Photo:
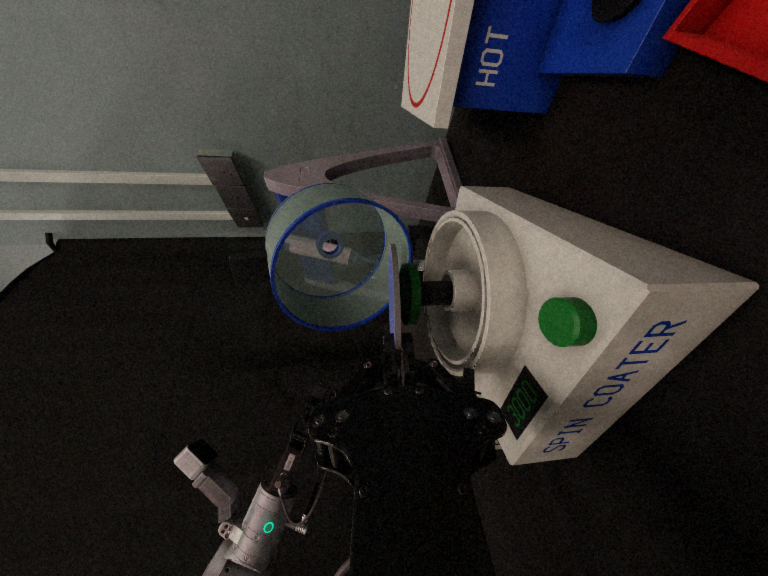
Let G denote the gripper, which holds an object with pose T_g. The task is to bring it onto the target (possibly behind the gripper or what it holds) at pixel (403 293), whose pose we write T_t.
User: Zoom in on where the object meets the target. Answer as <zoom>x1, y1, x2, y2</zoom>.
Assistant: <zoom>300, 230, 500, 430</zoom>
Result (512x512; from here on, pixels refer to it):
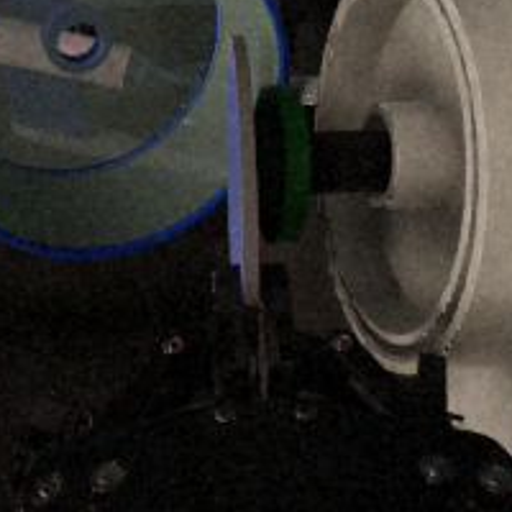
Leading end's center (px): (245, 202)
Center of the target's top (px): (265, 163)
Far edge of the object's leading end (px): (237, 198)
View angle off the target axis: 78 deg
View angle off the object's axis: 87 deg
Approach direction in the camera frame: [0.99, -0.02, 0.13]
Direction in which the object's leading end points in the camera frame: [1.00, -0.03, 0.01]
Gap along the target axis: 7.8 mm
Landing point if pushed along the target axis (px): (268, 201)

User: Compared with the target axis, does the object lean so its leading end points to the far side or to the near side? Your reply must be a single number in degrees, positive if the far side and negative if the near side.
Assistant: -7

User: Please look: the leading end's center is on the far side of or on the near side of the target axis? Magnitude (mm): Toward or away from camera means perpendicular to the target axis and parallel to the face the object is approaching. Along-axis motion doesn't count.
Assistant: Can't tell exactly from this view: probably between 9.0 mm to the near side and 8.0 mm to the far side. A closer look or another angle would help.
